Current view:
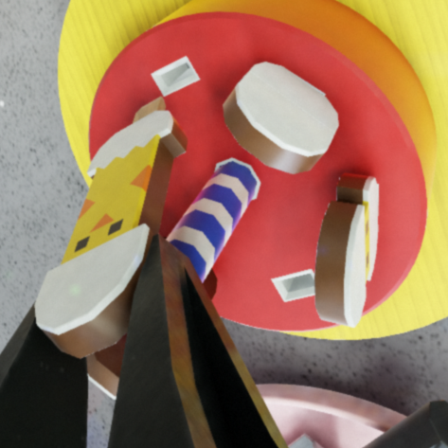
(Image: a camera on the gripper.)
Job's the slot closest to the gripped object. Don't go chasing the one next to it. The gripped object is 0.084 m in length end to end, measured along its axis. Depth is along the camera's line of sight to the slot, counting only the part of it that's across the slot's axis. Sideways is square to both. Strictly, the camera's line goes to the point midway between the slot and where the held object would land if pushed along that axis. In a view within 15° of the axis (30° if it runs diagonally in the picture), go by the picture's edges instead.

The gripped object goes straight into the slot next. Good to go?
No. Swing the gripped object's rear end 16° up in the image and 8° away from the camera, pivoting on its leading end. Move the gripped object 2 mm up in the image and 6 mm towards the camera. Then guide it straight in.
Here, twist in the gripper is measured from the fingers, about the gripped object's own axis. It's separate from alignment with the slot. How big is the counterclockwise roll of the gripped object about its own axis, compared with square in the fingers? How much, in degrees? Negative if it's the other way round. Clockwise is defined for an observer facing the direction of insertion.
-1
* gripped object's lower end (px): (152, 103)
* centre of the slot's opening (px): (175, 76)
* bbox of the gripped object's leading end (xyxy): [140, 95, 165, 111]
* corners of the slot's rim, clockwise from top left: (155, 75), (185, 60), (195, 77), (164, 92)
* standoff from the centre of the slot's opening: 10 mm
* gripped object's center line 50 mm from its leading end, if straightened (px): (58, 187)
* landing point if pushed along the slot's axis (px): (166, 91)
